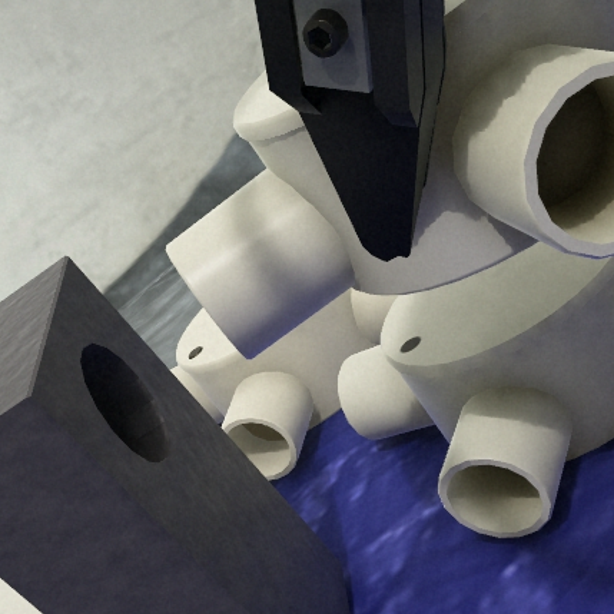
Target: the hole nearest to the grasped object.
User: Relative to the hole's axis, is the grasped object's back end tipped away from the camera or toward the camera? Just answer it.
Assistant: away

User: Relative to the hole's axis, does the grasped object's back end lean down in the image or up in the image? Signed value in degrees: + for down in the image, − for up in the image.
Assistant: -3

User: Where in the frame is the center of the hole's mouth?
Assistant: x=127, y=403

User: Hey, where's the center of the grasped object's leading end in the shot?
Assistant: x=207, y=304

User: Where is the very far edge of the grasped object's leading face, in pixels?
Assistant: x=212, y=303

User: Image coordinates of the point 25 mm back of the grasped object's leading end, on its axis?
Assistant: x=322, y=218

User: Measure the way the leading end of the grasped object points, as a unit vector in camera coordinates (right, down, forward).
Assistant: [-0.81, 0.59, 0.08]

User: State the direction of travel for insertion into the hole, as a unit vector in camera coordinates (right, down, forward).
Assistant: [-0.83, 0.50, 0.26]

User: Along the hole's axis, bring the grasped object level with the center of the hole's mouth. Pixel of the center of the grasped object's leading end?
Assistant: x=103, y=374

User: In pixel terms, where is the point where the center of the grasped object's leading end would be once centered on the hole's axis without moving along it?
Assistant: x=230, y=335

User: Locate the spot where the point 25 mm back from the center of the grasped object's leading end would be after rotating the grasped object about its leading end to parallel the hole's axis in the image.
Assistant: x=326, y=225
